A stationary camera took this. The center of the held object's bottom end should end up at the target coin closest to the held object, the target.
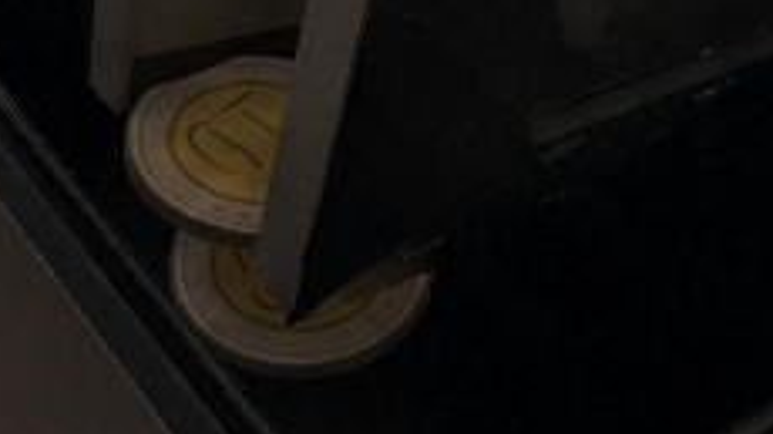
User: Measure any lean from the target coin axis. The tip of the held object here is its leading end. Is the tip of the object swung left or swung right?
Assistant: It's swung left.

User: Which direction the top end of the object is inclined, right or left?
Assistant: It is inclined to the right.

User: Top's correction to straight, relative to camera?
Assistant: 6° toward the camera.

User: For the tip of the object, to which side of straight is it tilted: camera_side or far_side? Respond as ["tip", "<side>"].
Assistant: ["tip", "camera_side"]

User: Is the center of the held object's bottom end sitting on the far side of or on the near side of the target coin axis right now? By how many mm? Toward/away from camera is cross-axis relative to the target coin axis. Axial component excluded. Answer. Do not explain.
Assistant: far side, 6 mm

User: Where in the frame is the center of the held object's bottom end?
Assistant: (256, 153)

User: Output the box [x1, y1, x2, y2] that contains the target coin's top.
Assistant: [168, 156, 433, 368]

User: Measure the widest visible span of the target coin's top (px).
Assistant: 265 px

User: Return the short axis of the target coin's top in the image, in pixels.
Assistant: 211 px

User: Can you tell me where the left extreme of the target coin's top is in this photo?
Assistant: (167, 266)

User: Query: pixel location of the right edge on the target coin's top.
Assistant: (433, 246)

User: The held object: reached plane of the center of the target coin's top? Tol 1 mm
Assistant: no

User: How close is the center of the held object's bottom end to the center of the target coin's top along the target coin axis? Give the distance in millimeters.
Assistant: 10 mm

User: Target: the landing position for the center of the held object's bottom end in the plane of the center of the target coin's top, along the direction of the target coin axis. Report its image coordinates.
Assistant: (262, 211)

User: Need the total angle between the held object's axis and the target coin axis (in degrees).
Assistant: 12 degrees
